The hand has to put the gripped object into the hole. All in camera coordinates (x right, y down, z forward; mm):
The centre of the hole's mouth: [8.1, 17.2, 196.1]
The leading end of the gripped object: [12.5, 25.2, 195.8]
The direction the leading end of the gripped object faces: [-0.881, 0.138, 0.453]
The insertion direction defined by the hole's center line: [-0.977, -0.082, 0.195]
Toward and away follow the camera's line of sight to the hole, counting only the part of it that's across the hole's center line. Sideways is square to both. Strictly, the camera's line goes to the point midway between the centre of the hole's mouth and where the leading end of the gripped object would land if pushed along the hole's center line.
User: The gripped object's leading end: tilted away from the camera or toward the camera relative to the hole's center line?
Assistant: Away
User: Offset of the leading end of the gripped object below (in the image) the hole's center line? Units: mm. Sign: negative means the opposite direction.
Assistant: 8
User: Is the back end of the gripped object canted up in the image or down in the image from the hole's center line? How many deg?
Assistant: Up, 10°
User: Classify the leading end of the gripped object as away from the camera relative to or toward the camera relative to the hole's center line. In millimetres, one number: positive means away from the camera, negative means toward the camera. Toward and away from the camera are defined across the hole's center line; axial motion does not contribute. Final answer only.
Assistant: 2
